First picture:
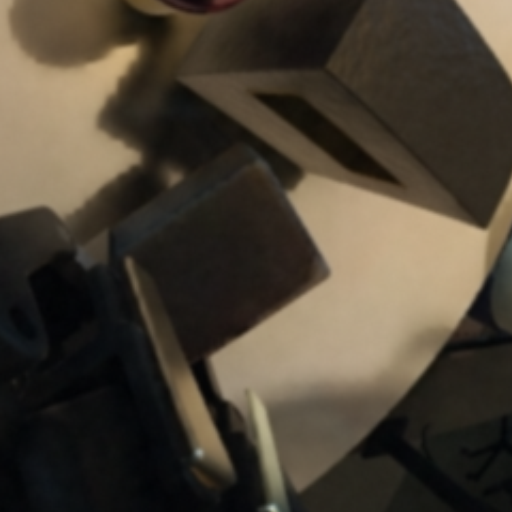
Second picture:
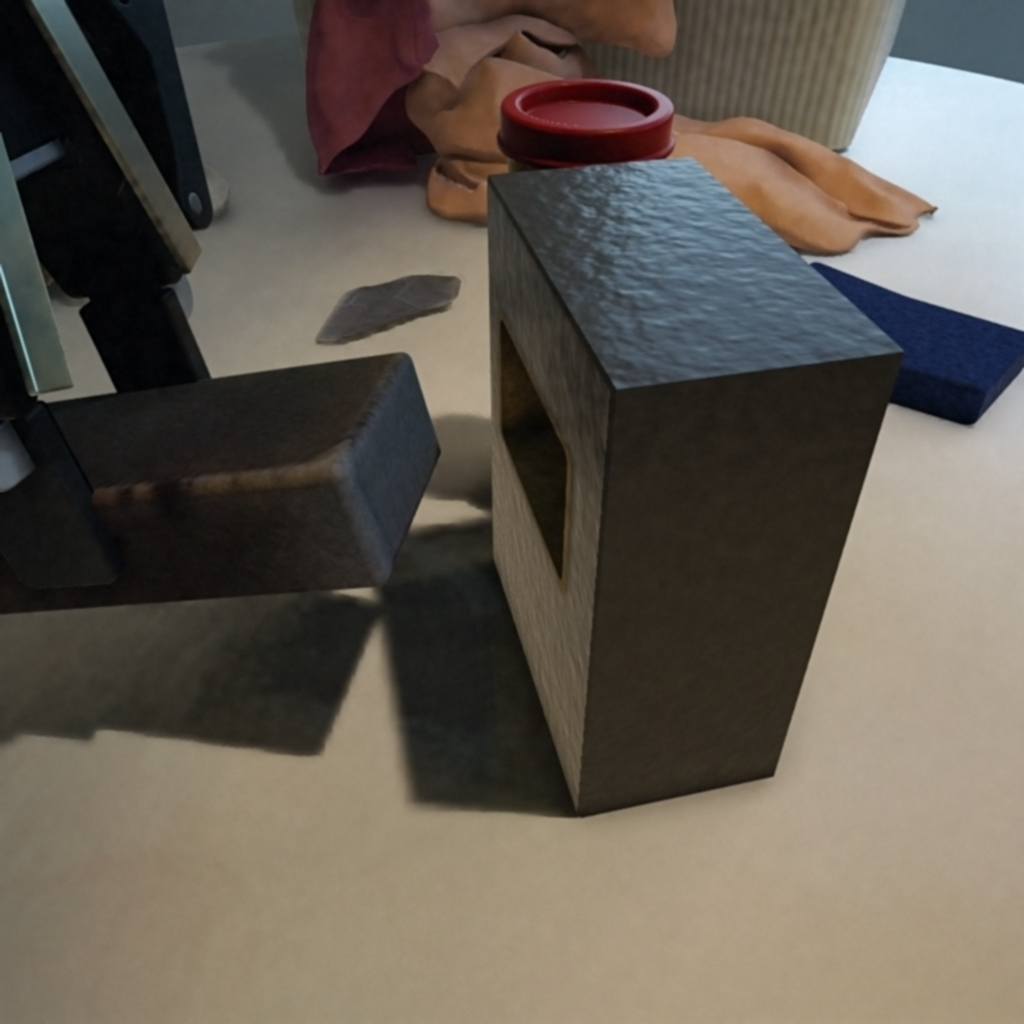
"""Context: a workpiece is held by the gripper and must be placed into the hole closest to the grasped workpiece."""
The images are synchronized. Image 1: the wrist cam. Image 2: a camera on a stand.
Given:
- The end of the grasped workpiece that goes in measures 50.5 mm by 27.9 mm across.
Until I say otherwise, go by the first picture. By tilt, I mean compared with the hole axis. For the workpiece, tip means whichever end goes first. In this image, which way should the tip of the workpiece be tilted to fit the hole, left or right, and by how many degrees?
Left, 26 degrees
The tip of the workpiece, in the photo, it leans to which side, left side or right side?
right
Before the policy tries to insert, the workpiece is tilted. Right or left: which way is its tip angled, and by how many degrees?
Right, 26 degrees
